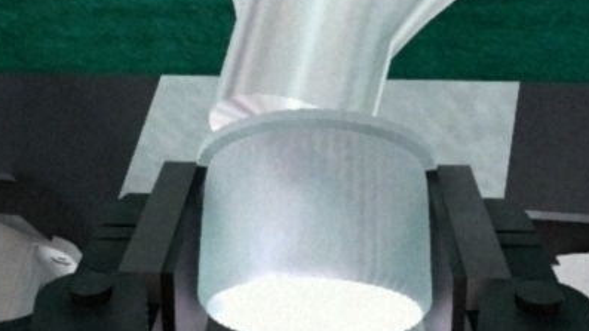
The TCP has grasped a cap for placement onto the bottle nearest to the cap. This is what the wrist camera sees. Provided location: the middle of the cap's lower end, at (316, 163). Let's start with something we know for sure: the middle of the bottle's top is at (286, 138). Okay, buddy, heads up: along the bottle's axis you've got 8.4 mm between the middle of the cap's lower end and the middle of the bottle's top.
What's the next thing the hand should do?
Swing the cap's back end 12° left, pivoting on its leading end. Shift the cap 5 mm left and 12 mm farther from the camera. Then slide it straight on.
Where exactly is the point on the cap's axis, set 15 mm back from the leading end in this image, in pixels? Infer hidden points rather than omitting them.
(314, 262)
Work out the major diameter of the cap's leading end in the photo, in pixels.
238
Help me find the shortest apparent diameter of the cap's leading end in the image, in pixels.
100
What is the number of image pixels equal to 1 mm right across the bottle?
6.3
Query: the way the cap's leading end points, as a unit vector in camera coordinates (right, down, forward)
[0.04, -0.85, 0.53]
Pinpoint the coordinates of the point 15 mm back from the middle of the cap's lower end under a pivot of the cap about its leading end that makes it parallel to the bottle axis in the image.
(292, 259)
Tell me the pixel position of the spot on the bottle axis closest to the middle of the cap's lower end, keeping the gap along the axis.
(274, 186)
